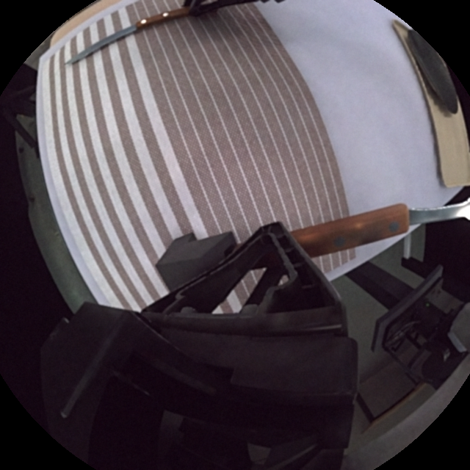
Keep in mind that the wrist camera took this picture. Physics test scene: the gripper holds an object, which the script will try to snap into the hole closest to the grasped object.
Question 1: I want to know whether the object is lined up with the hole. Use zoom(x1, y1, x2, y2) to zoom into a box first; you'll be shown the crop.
zoom(200, 190, 320, 310)
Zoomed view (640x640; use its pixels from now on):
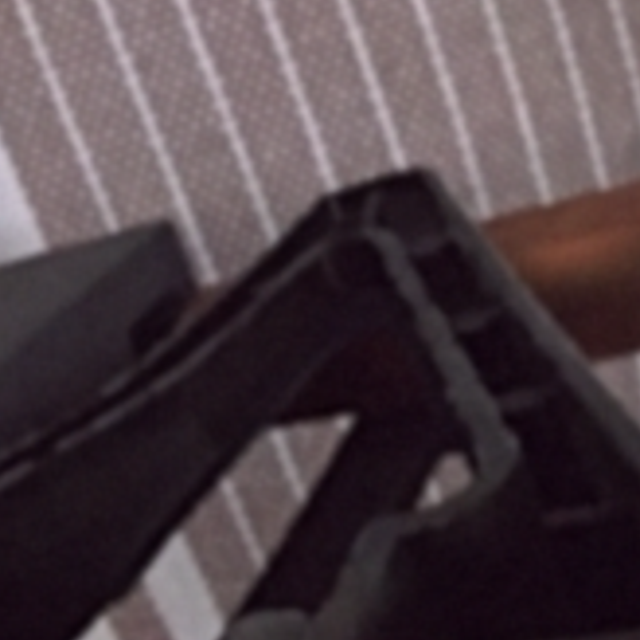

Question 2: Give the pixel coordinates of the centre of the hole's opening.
[179, 368]

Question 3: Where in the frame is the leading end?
[206, 363]

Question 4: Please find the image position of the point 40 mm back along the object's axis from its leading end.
[550, 293]

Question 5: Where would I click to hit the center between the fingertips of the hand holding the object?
[429, 268]

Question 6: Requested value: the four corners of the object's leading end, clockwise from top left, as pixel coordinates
[193, 287], [247, 378], [219, 438], [159, 346]

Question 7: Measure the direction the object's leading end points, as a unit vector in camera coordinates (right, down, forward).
[-0.81, 0.22, 0.54]

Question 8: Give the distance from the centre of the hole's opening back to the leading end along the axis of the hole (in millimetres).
2.6 mm

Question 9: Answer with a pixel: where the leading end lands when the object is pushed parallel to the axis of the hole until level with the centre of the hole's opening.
[187, 366]

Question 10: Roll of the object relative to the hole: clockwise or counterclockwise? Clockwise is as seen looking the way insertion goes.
Counterclockwise

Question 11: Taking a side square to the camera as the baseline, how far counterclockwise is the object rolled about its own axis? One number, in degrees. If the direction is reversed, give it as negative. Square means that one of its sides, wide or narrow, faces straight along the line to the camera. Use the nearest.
+35

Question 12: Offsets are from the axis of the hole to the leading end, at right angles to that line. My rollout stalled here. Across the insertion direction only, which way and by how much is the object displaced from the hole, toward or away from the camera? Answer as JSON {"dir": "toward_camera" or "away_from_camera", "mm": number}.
{"dir": "away_from_camera", "mm": 1.7}

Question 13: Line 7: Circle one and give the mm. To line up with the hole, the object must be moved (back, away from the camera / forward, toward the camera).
Forward, toward the camera, 1.7 mm

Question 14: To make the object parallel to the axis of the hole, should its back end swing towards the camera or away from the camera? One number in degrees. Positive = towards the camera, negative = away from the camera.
0
